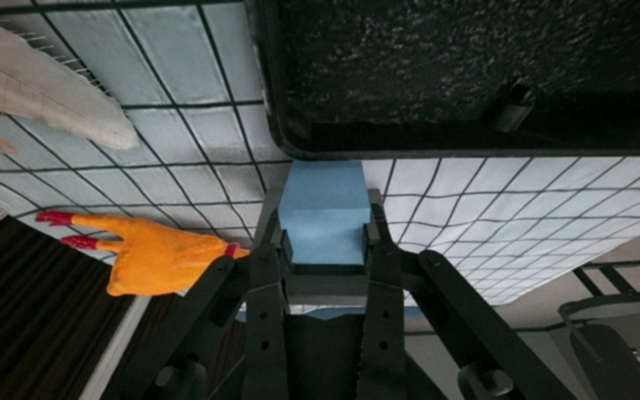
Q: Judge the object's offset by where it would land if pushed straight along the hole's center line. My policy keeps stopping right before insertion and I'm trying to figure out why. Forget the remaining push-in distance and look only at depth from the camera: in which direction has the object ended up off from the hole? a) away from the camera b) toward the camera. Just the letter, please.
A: a
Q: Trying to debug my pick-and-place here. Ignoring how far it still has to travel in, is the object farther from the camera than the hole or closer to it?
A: Farther
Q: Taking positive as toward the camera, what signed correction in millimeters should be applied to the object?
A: +2.7 mm
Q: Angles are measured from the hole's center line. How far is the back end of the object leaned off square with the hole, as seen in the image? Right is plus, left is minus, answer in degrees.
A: -2°
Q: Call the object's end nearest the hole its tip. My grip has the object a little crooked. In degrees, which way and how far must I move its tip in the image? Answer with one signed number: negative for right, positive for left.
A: 2°
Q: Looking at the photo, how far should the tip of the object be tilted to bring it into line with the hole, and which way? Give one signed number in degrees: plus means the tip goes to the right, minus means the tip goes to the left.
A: -2°
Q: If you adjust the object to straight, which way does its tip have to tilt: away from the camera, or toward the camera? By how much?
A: Away from the camera, 8 degrees
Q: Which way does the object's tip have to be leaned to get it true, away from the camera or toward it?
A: Away
